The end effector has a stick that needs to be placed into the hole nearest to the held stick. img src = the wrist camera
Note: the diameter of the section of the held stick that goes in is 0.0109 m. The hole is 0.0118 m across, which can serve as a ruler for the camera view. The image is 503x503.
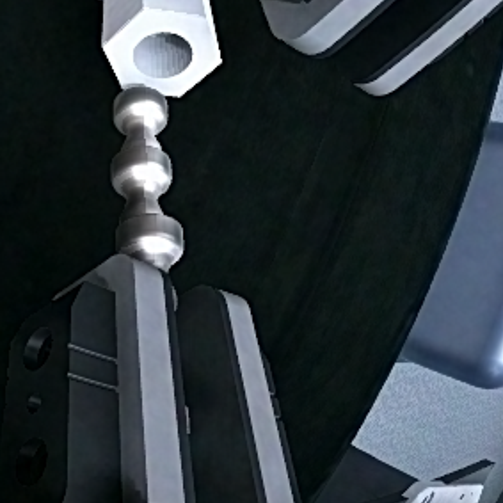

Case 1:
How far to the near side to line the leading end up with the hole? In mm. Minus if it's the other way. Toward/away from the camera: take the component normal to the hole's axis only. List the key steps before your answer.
Leading end at [140, 104], hole at [162, 56]
Gap along the axis ≈ 2.2 mm
Pushed straight in, it lands at [140, 97]
Its miss has a component of 39.9 px to the far side
Scale that way ≈ 3.68 px/mm
Offset = 39.9 / 3.68 = 10.8 mm
So: 10.8
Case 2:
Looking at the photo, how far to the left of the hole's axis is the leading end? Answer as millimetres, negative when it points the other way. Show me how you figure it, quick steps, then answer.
Leading end at [140, 104], hole at [162, 56]
Gap along the axis ≈ 2.2 mm
Pushed straight in, it lands at [140, 97]
Its miss has a component of 24.8 px left
Scale that way ≈ 4.99 px/mm
Offset = 24.8 / 4.99 = 5.0 mm
So: 5.0
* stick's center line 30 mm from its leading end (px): [142, 224]
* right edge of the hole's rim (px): [192, 54]
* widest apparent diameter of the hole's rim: 60 px
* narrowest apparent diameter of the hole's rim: 46 px
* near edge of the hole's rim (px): [161, 32]
